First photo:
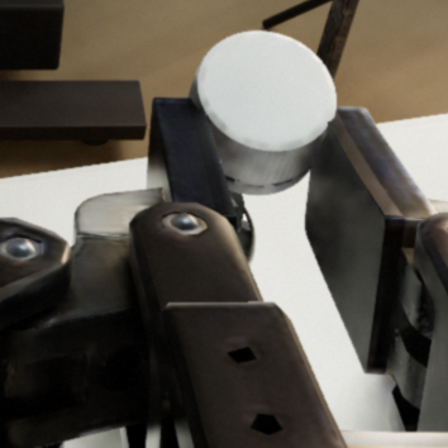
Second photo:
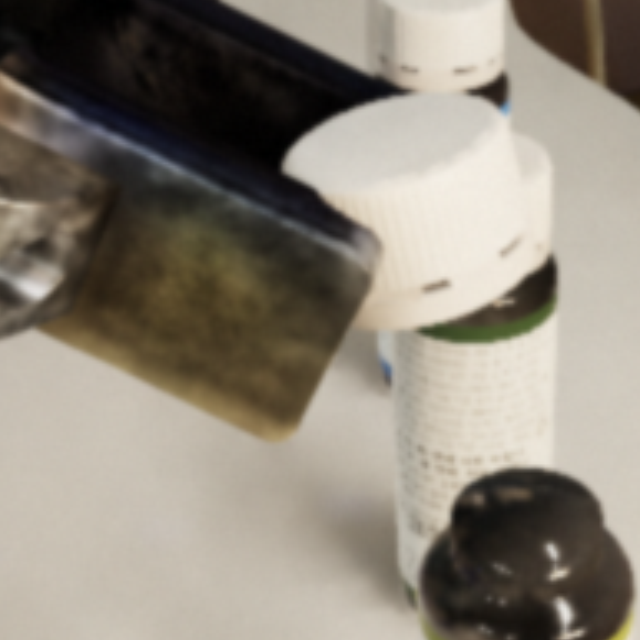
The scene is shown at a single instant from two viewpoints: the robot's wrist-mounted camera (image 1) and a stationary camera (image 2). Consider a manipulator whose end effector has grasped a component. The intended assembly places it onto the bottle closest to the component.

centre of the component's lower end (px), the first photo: (249, 132)
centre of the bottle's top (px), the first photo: (200, 200)
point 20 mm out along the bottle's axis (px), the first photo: (218, 128)
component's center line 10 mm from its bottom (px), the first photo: (261, 101)
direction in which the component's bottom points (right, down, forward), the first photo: [-0.04, 0.57, 0.82]
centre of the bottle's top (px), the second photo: (527, 514)
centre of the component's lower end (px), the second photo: (424, 270)
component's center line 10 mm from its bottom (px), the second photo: (400, 175)
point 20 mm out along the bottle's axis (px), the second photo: (530, 358)
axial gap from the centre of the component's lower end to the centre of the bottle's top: 30.6 mm
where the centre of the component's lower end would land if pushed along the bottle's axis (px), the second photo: (430, 520)
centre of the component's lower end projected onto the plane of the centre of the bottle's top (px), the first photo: (217, 247)
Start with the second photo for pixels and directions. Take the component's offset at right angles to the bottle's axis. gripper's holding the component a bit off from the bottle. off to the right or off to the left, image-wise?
to the left
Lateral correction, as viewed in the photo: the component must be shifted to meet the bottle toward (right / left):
Right
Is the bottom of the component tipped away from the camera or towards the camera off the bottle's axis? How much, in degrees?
towards, 3 degrees
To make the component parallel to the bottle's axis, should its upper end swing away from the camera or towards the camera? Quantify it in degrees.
towards, 3 degrees
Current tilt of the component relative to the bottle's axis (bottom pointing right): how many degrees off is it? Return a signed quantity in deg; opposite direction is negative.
+12
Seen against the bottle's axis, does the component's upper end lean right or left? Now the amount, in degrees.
left, 12 degrees
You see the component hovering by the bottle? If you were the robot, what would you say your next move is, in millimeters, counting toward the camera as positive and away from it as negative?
-0.8 mm
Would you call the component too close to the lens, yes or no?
Yes
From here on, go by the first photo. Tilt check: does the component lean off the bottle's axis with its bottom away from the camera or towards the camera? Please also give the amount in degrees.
away, 12 degrees
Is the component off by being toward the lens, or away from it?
Toward the lens, 8.9 mm.
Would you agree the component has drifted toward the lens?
Yes
